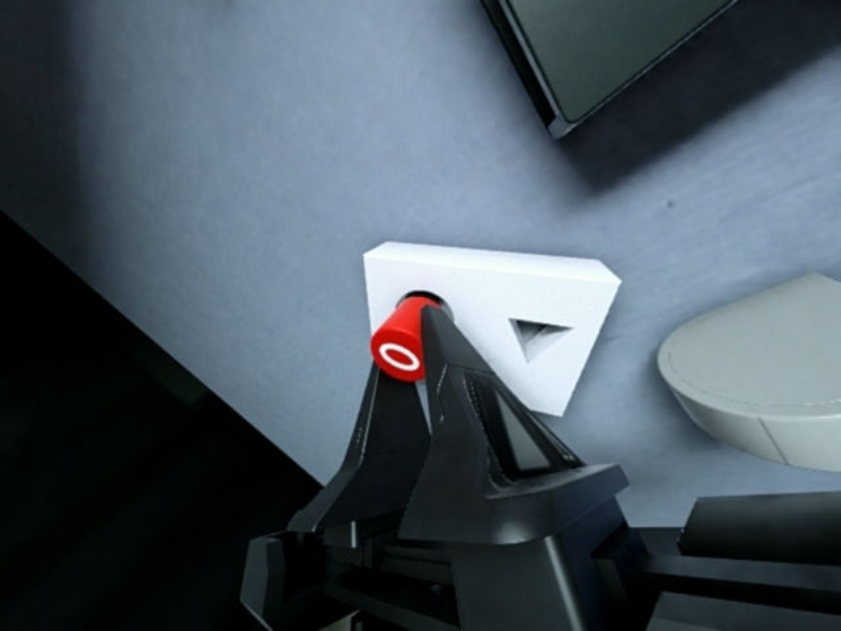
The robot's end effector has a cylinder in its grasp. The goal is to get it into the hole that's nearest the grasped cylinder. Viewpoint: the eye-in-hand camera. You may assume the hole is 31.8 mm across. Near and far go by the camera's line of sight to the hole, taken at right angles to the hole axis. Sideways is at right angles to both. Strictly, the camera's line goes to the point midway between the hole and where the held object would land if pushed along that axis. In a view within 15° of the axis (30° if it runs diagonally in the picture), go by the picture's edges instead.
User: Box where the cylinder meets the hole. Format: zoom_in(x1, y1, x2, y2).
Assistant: zoom_in(370, 270, 510, 410)
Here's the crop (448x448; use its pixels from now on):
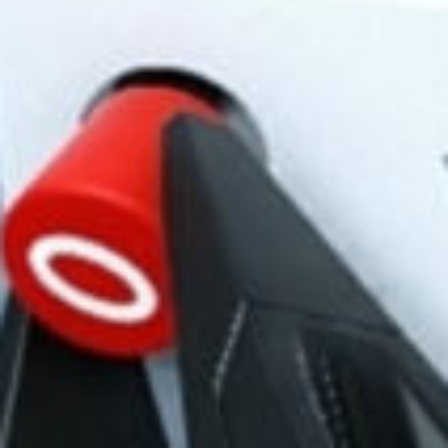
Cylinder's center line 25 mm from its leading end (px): (102, 262)
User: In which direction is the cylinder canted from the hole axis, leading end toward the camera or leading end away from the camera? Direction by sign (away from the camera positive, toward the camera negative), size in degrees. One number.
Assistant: -4
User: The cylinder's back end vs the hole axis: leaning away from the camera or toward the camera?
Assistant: Away
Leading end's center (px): (167, 165)
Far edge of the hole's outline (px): (131, 223)
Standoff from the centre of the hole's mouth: 3 mm
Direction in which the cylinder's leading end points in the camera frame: [0.35, -0.50, 0.79]
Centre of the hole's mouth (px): (170, 156)
